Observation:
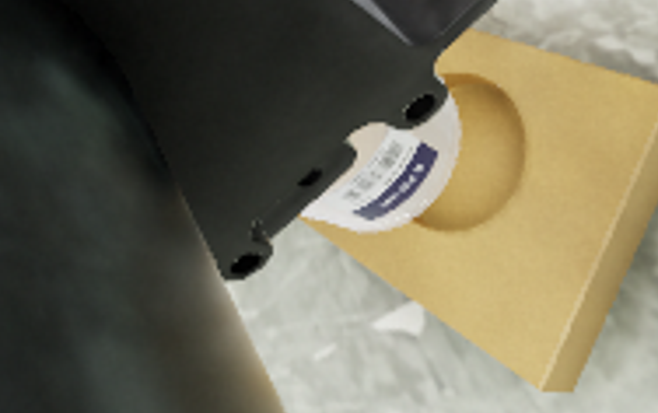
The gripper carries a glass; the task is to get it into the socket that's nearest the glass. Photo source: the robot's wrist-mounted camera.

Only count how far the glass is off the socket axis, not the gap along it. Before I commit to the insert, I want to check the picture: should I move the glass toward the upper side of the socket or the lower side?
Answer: Move it toward the upper side in the picture.
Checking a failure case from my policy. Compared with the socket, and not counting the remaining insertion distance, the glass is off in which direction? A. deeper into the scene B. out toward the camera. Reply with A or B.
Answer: B
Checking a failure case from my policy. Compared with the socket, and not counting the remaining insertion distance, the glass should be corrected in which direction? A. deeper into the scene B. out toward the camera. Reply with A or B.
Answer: A
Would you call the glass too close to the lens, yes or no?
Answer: Yes
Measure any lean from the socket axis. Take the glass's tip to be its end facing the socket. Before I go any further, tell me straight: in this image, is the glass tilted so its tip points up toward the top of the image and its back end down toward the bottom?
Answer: No
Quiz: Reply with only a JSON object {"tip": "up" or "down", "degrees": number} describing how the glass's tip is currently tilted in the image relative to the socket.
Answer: {"tip": "down", "degrees": 8.1}
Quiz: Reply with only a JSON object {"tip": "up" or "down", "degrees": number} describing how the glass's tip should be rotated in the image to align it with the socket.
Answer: {"tip": "up", "degrees": 8.1}
